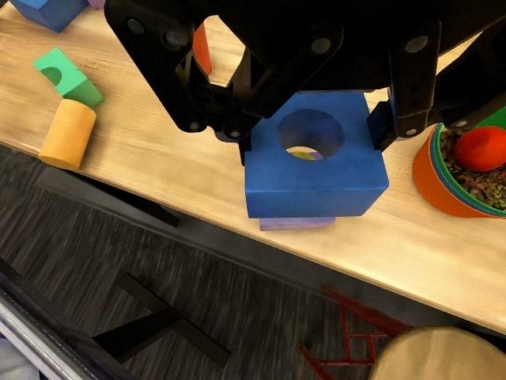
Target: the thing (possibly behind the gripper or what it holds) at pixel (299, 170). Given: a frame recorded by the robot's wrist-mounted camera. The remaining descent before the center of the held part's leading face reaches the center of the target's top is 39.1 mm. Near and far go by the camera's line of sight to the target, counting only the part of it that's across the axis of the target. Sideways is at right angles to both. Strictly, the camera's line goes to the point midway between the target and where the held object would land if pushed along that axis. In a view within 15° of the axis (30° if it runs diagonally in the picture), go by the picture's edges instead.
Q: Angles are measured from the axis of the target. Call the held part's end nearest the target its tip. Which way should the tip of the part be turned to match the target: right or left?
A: Left
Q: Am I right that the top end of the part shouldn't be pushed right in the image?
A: No
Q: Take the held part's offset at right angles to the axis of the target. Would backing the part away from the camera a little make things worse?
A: No
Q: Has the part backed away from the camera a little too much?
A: No
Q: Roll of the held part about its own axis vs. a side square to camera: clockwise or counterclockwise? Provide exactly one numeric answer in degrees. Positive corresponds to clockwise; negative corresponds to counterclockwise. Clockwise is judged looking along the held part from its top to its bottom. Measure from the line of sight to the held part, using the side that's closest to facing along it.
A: -18
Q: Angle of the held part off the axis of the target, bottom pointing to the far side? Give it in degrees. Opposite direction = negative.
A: -8
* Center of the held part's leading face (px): (300, 168)
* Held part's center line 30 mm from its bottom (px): (307, 141)
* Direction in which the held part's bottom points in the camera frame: [0.03, 0.46, 0.89]
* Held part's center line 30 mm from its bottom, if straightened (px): (308, 148)
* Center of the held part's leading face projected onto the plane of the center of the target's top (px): (293, 185)
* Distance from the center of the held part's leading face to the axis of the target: 15.5 mm
